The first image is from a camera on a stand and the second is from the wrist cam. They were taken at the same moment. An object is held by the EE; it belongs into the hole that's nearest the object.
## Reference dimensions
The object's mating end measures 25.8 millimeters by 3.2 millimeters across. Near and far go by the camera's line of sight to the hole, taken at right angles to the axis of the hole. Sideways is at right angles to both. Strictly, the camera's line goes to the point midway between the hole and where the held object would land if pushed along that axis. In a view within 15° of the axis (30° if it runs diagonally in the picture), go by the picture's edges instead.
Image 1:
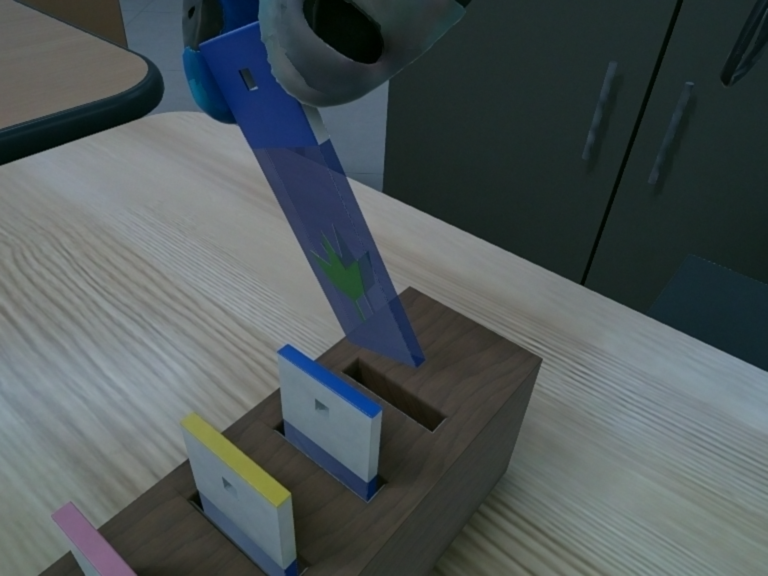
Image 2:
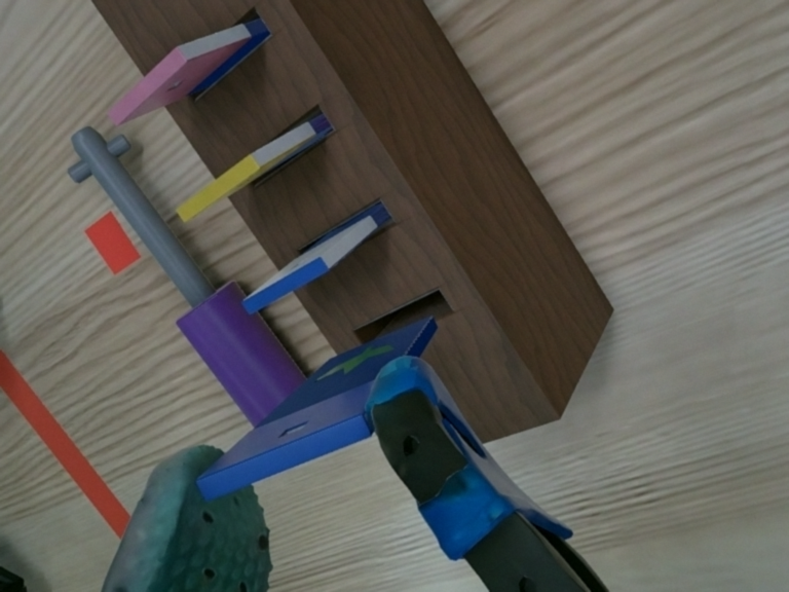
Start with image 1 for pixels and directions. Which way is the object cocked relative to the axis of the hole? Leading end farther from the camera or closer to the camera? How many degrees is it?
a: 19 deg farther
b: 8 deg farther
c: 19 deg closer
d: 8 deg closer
d
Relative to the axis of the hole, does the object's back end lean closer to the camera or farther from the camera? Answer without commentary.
farther
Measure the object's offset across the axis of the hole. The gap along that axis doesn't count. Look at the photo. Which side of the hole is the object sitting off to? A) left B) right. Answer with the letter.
A
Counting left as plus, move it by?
-3.0 mm
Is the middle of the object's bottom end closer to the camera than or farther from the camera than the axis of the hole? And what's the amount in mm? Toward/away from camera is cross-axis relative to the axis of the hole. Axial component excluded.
farther, 1.4 mm
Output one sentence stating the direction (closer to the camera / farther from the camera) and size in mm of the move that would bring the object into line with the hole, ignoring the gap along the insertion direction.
Move it 1.4 mm closer to the camera.
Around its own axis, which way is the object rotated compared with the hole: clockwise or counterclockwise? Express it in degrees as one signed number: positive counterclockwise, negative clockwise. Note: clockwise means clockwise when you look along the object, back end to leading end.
-6
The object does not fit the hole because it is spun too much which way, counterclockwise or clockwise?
clockwise
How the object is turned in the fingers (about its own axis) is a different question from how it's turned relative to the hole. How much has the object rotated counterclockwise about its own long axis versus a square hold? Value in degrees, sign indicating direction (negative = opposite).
0
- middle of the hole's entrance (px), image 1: (393, 393)
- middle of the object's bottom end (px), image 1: (385, 350)
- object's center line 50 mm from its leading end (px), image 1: (295, 161)
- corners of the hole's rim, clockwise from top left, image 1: (342, 371), (359, 358), (448, 415), (433, 432)
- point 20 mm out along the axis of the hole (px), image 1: (399, 336)
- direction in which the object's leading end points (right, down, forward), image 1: [0.36, 0.81, 0.47]
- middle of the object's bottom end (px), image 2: (383, 343)
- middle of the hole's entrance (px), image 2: (399, 321)
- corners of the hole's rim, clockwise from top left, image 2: (350, 330), (437, 288), (452, 312), (364, 352)
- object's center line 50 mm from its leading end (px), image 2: (328, 405)
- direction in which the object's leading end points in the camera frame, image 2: [0.17, -0.15, 0.97]
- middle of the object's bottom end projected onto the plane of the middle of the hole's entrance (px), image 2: (408, 315)
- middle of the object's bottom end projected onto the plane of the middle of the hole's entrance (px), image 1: (382, 387)
